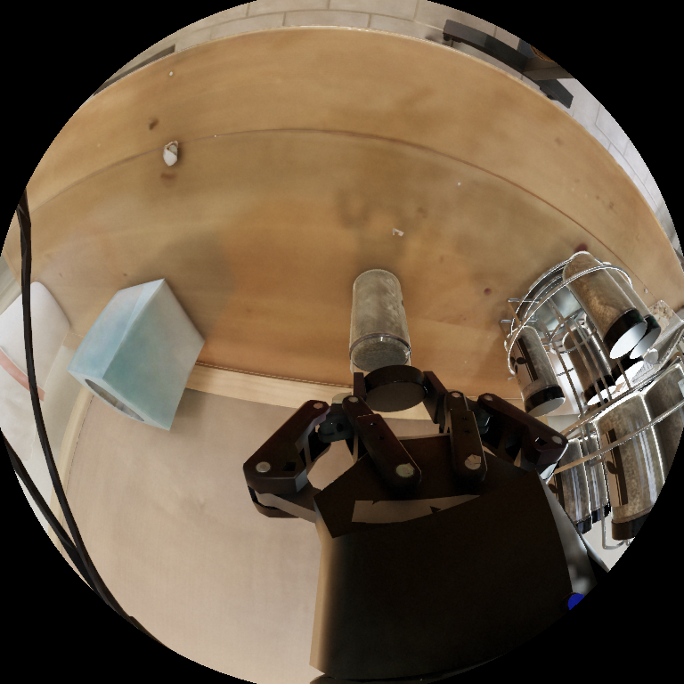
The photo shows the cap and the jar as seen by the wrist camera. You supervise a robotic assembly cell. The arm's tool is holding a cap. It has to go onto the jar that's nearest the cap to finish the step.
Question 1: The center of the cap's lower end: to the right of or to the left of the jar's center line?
right
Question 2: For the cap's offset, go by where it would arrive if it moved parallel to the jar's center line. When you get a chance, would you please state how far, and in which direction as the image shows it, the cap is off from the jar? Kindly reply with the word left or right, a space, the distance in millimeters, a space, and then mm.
right 7.9 mm
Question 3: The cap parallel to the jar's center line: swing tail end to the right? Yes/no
no
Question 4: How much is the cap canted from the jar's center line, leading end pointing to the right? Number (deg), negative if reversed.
-4
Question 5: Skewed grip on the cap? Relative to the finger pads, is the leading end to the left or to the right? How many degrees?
left, 1°
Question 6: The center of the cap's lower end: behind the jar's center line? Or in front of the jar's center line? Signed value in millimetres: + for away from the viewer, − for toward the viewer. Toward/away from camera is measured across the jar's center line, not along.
12.8
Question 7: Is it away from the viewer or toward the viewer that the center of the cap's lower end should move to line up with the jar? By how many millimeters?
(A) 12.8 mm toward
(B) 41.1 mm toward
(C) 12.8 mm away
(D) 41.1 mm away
A
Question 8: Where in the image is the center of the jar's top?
[380, 369]
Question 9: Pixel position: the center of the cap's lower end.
[392, 383]
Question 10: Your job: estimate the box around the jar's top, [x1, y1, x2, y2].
[350, 350, 410, 384]
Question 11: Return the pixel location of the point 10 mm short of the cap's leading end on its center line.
[394, 395]
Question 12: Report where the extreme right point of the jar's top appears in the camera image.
[410, 367]
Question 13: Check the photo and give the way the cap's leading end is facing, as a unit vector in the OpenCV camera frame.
[0.00, -0.76, 0.66]
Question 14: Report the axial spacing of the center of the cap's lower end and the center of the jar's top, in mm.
3.5 mm
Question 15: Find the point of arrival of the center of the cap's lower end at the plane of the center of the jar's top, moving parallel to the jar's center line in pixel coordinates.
[392, 378]
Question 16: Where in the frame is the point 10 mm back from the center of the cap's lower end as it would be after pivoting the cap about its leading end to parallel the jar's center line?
[393, 395]
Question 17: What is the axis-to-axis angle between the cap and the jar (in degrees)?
4°
